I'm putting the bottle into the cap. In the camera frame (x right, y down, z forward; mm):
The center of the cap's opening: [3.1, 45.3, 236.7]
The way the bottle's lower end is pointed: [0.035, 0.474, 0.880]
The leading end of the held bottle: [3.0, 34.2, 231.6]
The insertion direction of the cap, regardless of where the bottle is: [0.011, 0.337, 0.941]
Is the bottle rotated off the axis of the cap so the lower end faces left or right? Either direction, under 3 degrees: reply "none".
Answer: none

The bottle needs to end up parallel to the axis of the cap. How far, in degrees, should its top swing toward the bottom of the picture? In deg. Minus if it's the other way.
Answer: 9

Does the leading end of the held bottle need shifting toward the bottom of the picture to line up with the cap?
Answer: Yes
